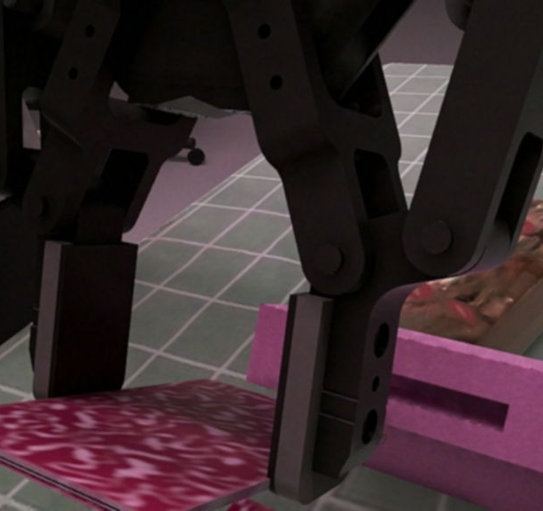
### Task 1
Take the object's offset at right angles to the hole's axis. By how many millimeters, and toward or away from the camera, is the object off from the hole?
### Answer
17.4 mm away from the camera.

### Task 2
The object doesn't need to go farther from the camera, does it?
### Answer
No, it doesn't.
